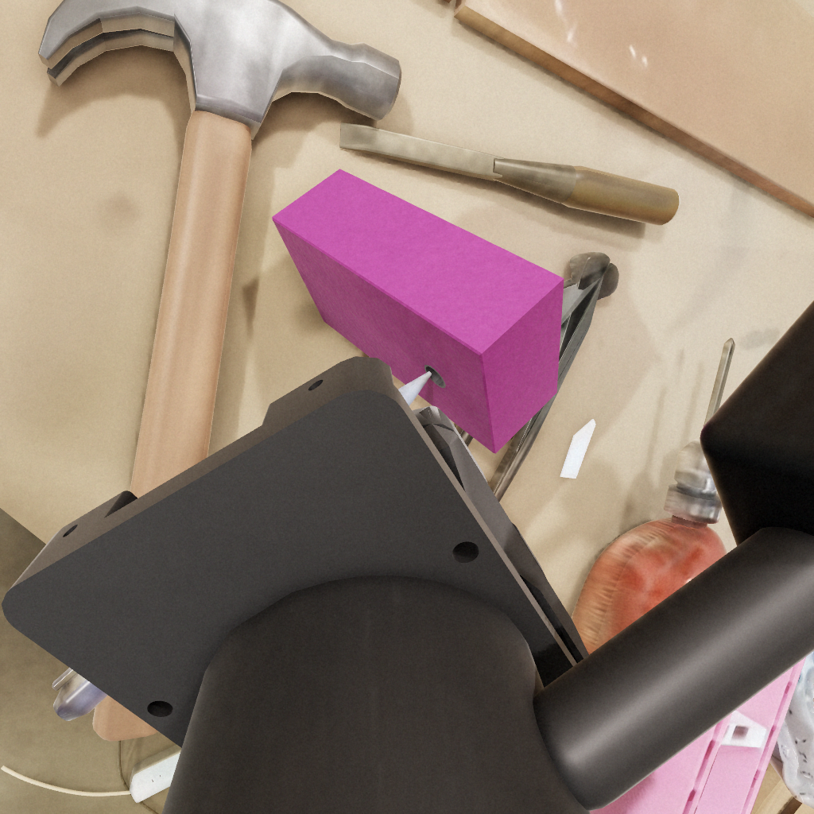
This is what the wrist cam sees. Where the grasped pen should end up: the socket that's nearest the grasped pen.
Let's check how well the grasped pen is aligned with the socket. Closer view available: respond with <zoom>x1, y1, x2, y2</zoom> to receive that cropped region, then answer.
<zoom>360, 320, 460, 420</zoom>
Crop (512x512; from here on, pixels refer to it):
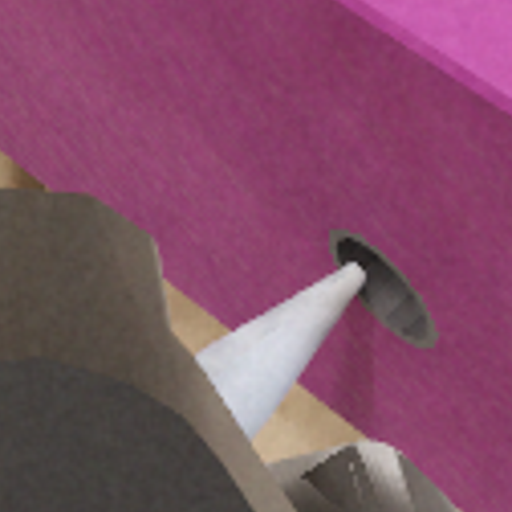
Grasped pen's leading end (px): (357,271)
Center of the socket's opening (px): (382,289)
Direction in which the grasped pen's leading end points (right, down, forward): [0.68, -0.64, 0.36]
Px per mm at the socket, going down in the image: 13.8
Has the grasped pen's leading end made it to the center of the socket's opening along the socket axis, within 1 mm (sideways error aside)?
Yes
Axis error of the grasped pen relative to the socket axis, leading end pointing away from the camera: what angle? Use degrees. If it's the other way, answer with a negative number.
7
